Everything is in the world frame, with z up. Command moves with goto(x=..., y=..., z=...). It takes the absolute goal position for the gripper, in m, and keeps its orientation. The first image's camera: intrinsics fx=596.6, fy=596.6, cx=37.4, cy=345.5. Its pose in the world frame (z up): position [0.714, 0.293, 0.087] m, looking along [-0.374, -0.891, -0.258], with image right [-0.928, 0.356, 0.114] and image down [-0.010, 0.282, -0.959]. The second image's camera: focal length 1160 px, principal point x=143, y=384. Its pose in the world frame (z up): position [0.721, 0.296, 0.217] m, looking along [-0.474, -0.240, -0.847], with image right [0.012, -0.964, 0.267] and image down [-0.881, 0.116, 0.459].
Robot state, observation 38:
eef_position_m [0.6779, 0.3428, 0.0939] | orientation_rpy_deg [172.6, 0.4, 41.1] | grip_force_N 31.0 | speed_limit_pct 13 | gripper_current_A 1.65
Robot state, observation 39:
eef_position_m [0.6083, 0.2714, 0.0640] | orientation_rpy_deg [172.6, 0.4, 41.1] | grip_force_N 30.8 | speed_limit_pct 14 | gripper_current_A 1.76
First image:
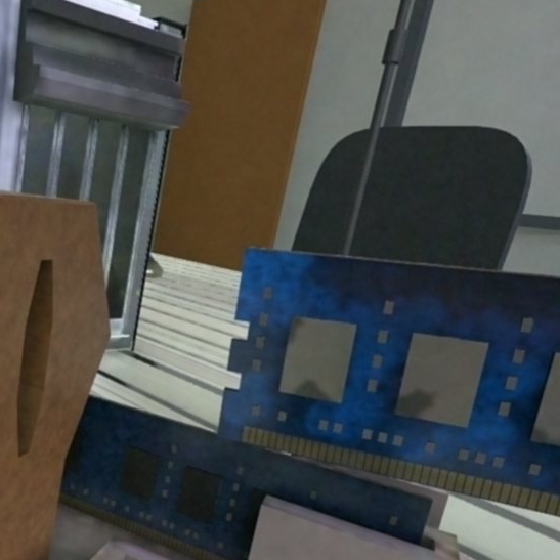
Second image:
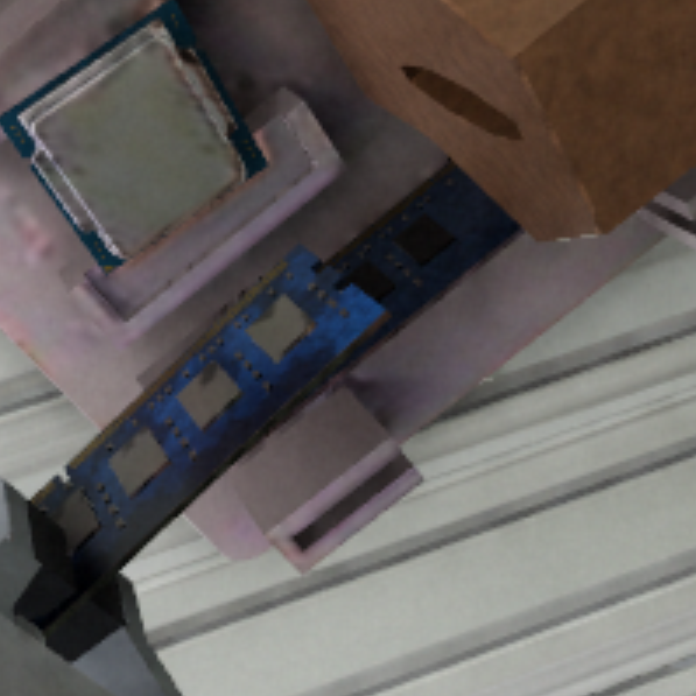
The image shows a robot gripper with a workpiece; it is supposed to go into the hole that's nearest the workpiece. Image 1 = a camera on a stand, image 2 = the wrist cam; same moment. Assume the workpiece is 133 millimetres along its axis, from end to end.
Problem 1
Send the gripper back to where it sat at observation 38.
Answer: goto(x=0.6779, y=0.3428, z=0.0939)
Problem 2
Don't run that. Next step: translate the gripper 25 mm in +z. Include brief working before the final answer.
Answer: Now at [0.6083, 0.2714, 0.0640]
Move by [0.0000, 0.0000, 0.0250]
x: 0.6083 + 0.0000 = 0.6083
y: 0.2714 + 0.0000 = 0.2714
z: 0.0640 + 0.0250 = 0.0890
=> goto(x=0.6083, y=0.2714, z=0.0890)
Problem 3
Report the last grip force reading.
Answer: 30.8 N
